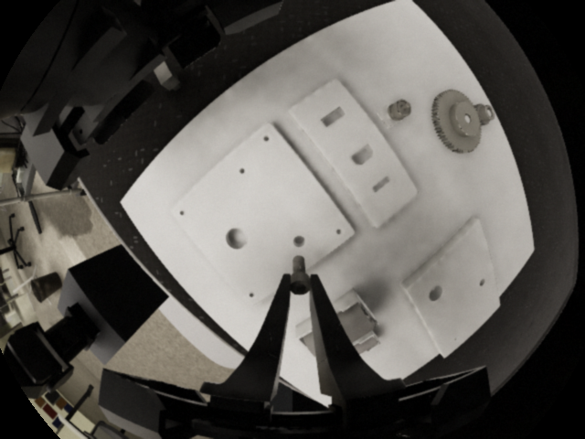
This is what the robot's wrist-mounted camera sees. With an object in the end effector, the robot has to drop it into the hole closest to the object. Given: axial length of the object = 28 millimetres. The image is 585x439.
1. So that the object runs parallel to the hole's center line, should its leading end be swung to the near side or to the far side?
far side

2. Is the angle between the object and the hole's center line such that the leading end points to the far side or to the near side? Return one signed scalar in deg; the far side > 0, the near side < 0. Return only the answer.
-16

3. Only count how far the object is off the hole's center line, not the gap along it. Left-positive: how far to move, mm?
-2 mm

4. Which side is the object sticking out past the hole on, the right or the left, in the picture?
left

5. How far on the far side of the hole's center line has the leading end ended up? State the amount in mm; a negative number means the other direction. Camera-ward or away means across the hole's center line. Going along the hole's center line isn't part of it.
+7

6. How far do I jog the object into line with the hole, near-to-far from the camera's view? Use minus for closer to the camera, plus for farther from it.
-7 mm

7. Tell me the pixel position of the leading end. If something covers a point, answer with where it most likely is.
(298, 259)

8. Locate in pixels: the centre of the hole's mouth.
(299, 241)

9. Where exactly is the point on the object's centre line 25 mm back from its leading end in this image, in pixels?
(299, 284)

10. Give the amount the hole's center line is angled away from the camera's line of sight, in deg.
16°

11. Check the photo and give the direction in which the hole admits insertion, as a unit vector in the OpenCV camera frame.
[0.00, -0.18, 0.98]

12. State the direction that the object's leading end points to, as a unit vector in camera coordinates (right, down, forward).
[-0.01, -0.45, 0.89]

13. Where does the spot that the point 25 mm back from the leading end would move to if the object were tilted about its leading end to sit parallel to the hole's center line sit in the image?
(299, 274)

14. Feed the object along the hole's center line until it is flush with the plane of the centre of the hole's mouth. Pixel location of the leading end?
(297, 250)
